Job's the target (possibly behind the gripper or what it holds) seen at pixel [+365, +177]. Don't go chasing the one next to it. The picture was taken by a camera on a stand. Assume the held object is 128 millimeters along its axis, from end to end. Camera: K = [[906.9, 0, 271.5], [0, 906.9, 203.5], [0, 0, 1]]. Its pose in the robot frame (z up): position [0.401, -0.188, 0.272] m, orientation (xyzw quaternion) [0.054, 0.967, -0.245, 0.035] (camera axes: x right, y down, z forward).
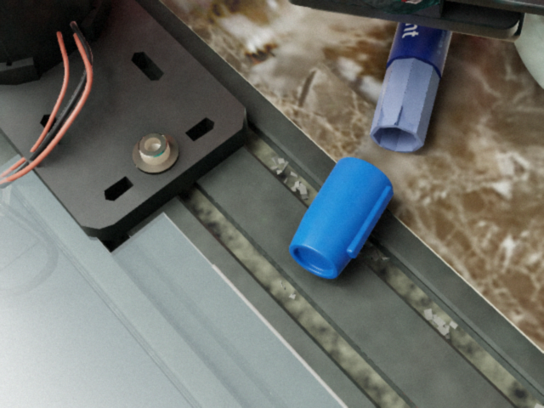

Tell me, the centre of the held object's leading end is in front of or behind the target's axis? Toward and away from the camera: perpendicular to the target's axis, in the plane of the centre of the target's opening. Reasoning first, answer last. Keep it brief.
Leading end at (396, 139), target at (365, 177)
Gap along the axis ≈ 20.1 mm
Pushed straight in, it lands at (368, 184)
Its miss has a component of 3.9 px away from the viewer
Scale that way ≈ 1.44 px/mm
Offset = 3.9 / 1.44 = 2.7 mm
Final answer: behind
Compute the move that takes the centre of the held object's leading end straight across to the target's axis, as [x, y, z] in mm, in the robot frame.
[1.0, -0.9, 3.1]
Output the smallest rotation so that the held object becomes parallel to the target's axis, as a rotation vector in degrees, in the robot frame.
[3, -2, -14]
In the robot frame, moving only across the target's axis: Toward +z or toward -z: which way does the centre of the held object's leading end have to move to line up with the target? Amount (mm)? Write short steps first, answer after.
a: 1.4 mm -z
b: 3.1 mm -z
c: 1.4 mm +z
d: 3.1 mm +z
Move to the right ≈ -2.1 mm, along [-0.78, 0.57, -0.26]
Move away from the viewer ≈ -2.7 mm, along [0.23, -0.12, -0.96]
z: -2.1 × -0.26 + -2.7 × -0.96 = 3.1 mm
Final answer: d
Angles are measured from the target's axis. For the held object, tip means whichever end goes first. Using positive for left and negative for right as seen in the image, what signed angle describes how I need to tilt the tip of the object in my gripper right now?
14°
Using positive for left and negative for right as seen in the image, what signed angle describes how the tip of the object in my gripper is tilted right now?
-14°
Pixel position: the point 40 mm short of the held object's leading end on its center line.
(420, 45)
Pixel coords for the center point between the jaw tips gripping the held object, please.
(432, 3)
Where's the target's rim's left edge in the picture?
(339, 162)
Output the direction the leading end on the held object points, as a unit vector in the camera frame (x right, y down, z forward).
[-0.28, 0.87, -0.41]
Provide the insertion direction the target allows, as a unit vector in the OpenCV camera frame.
[-0.51, 0.76, -0.40]
